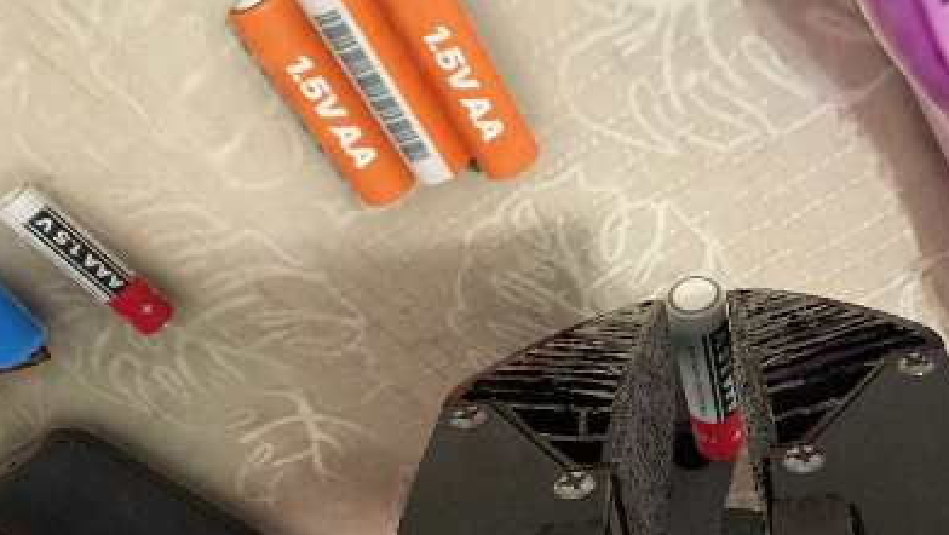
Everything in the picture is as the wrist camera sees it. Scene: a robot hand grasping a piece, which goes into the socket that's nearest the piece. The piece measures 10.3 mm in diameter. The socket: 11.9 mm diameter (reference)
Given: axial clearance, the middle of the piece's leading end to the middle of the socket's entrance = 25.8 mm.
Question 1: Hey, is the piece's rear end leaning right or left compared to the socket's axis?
left
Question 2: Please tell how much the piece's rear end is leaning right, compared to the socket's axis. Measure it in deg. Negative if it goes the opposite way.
-9.7
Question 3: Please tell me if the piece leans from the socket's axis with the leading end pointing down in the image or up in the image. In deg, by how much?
28.2 degrees down
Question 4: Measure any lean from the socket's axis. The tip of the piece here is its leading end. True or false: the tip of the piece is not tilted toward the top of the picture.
True
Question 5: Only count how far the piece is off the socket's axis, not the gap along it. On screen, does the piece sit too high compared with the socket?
No
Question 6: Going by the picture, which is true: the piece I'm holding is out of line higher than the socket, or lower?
lower
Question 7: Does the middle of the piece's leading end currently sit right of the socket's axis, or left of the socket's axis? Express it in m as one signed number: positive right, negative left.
+0.0052
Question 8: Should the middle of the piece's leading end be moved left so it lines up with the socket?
yes
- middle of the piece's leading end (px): (722, 443)
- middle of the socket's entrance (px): (691, 444)
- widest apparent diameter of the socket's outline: 52 px
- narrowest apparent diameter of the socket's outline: 51 px
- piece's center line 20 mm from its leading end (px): (710, 382)
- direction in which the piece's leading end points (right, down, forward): [0.13, 0.63, 0.76]
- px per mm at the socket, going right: 4.3
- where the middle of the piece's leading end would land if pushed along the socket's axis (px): (714, 456)
